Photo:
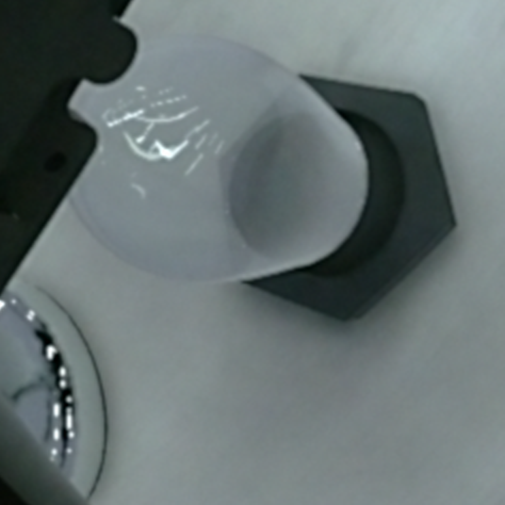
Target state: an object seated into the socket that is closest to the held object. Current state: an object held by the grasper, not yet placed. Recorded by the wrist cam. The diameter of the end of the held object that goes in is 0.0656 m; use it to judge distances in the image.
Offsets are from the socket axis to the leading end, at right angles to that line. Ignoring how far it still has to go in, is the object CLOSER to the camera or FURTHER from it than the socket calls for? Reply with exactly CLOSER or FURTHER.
FURTHER
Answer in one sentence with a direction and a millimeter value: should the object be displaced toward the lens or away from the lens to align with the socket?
It should be displaced 9 mm toward the lens.
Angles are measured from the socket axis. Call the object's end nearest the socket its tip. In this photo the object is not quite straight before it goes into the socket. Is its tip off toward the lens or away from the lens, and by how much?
Toward the lens, 3°
